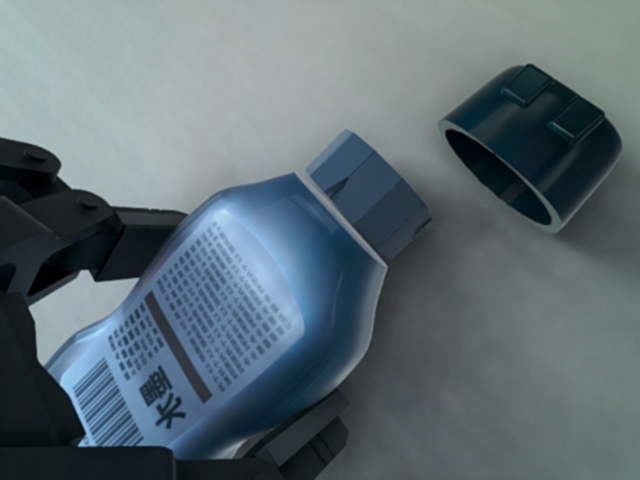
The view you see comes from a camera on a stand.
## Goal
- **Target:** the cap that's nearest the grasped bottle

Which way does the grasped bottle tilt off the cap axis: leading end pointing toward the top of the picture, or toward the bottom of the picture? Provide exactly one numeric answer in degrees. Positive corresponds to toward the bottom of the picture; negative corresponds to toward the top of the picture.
1
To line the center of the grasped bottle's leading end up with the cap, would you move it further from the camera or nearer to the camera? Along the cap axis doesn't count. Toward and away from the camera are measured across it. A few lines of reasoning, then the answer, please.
Leading end at (389, 175), cap at (495, 177)
Gap along the axis ≈ 17.7 mm
Pushed straight in, it lands at (437, 126)
Its miss has a component of 2.7 px further from the camera
Scale that way ≈ 0.81 px/mm
Offset = 2.7 / 0.81 = 3.3 mm
Final answer: nearer
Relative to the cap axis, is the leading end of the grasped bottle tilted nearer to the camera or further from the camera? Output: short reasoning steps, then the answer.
If it were straight, the grasped bottle would be seen about 88° from end-on
It's seen about 84° from end-on
Its tail end leans 88 - 84 = 4° nearer to the camera, so its leading end points further from the camera
Final answer: further
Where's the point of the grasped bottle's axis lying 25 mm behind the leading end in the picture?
(325, 236)
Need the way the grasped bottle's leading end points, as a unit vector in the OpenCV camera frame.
[0.72, -0.68, -0.13]
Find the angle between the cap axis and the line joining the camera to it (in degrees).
79
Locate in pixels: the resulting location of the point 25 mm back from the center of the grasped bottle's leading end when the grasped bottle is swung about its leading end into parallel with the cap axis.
(327, 237)
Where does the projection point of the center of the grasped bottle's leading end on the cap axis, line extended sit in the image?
(442, 226)
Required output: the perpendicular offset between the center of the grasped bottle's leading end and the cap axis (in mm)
20.2
